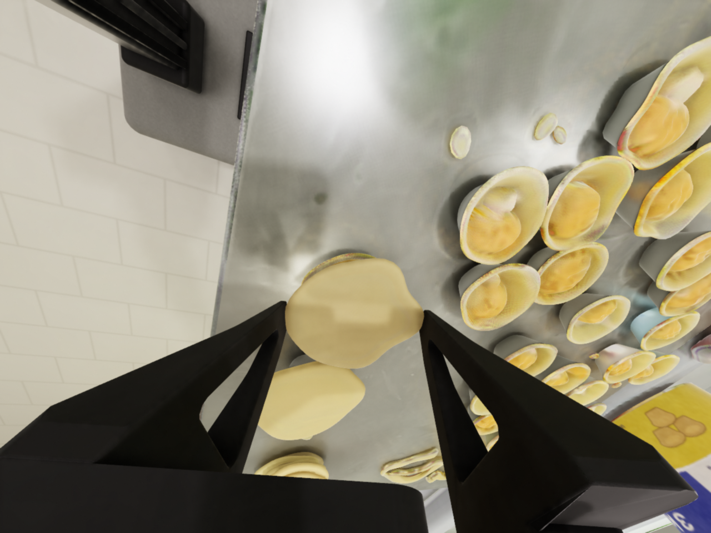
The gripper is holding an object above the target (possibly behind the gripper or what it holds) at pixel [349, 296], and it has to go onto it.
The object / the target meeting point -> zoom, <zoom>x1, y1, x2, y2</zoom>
<zoom>250, 200, 460, 410</zoom>
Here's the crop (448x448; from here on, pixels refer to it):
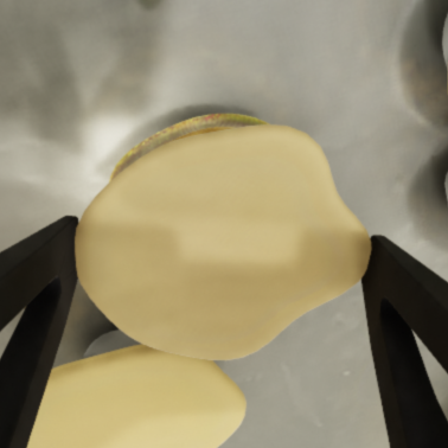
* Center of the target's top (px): [213, 206]
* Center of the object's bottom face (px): [230, 234]
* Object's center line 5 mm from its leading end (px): [229, 248]
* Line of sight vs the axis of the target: 38 deg
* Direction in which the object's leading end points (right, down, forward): [0.03, -0.48, 0.87]
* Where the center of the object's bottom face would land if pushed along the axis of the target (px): [223, 211]
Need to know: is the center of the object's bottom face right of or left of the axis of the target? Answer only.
Right
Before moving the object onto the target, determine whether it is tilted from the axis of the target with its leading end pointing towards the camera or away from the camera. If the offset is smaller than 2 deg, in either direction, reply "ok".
Away
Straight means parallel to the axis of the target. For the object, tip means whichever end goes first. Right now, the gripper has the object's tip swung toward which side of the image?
Right
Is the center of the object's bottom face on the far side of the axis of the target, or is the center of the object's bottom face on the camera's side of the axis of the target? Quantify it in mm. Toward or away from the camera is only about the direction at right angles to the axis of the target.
Far side, 2.7 mm
